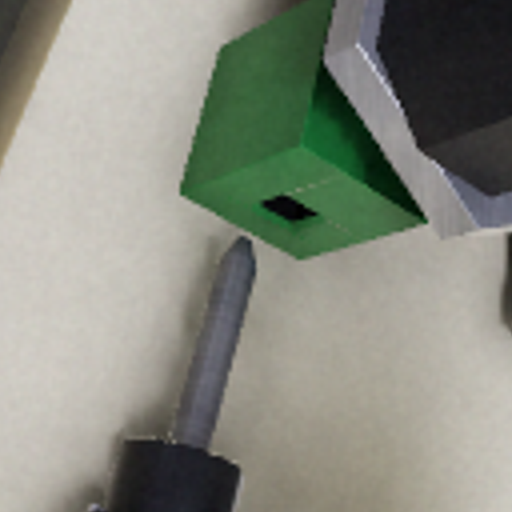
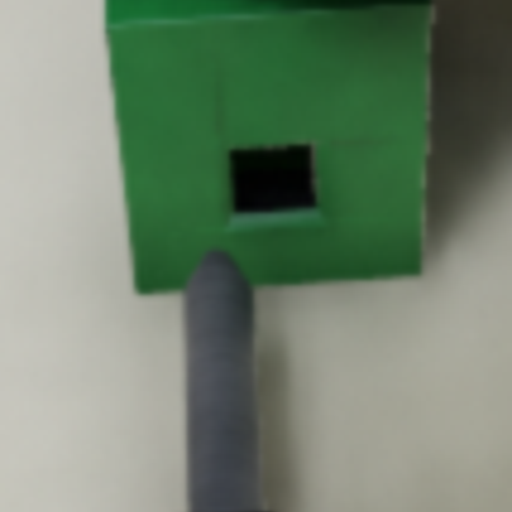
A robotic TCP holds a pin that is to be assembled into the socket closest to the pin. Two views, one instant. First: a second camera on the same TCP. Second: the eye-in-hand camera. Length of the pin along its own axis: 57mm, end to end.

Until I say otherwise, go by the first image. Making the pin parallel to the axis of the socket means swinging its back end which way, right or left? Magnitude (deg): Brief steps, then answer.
Leading end at (245, 238)
30 mm back along its center line: (183, 463)
If it were straight, that would be at (185, 462)
The difference has a component of 1.3 px left
At about 8.56 px/mm, that's 1.3 / 8.56 = 0.2 mm
Its back end leans asin(0.2 / 30) = 0° that way
Answer: 0°
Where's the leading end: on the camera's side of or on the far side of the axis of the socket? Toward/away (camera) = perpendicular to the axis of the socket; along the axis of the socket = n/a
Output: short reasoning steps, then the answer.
The first image: leading end at (245, 238), socket at (287, 211)
The second image: leading end at (216, 256), socket at (274, 185)
Let g be the gap along the axis, d the offset away from the first image's camera, and s the offset to the right in the first image
s ≈ -4.5 mm
In the first image it looks 4.5 mm out along the axis: 0.9 g + 0.44 d + 0.01 s = 4.5
In the second image it looks -4.5 mm across the axis (right is positive): 0.54 d + 0.84 s = -4.5
Solving: g = 5.7 mm, d = -1.3 mm
Answer: camera's side
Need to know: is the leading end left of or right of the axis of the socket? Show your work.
Leading end at (245, 238), socket at (287, 211)
Gap along the axis ≈ 5.7 mm
Pushed straight in, it lands at (255, 199)
Its miss has a component of 34.9 px left
Scale that way ≈ 7.75 px/mm
Offset = 34.9 / 7.75 = 4.5 mm
Answer: left
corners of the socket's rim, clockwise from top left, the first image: (255, 207), (285, 195), (321, 216), (290, 227)
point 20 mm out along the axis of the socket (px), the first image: (252, 354)
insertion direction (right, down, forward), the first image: [0.25, -0.83, 0.51]
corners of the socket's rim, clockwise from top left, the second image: (229, 154), (315, 147), (318, 214), (235, 221)
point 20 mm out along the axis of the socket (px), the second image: (287, 384)
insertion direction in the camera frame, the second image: [-0.01, -0.75, 0.66]
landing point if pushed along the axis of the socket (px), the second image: (214, 204)
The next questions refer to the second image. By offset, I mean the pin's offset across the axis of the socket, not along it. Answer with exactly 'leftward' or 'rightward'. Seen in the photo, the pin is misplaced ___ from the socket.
leftward
